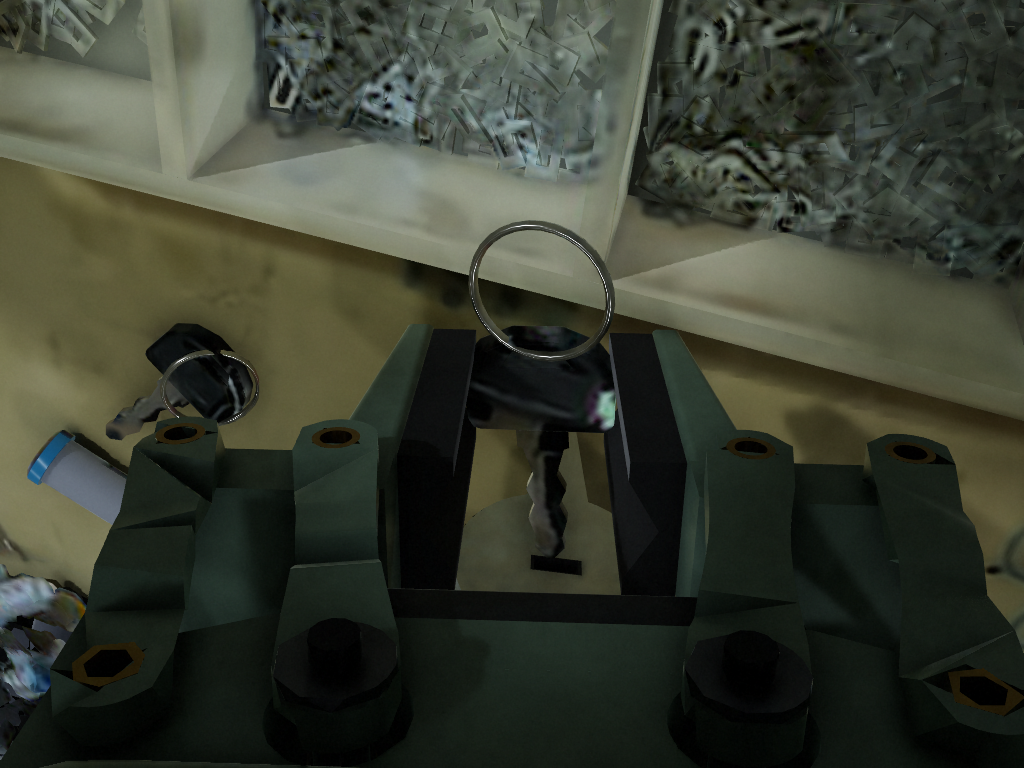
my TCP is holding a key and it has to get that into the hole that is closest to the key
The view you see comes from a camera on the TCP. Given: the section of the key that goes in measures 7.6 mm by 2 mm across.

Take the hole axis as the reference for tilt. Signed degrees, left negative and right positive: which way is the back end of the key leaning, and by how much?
-10°
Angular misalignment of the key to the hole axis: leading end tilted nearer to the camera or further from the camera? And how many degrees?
3° further
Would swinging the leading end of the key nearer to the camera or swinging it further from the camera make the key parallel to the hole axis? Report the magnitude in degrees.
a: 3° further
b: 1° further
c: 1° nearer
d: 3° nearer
d
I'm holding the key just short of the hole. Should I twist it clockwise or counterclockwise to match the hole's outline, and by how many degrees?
Counterclockwise, 5 degrees.
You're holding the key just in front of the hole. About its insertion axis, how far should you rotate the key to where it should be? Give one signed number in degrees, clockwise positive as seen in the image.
-5°
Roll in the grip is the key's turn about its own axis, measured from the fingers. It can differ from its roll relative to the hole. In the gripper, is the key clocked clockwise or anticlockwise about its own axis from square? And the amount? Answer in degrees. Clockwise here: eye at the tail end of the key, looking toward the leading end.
6° clockwise
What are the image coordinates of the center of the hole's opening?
x=556, y=565
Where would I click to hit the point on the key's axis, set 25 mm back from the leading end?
x=545, y=463
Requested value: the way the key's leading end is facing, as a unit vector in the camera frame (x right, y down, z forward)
[0.07, 0.78, 0.62]
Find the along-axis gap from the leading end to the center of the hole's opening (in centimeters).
0.31
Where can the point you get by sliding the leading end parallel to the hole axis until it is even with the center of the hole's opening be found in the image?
x=548, y=564
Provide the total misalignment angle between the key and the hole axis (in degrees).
11
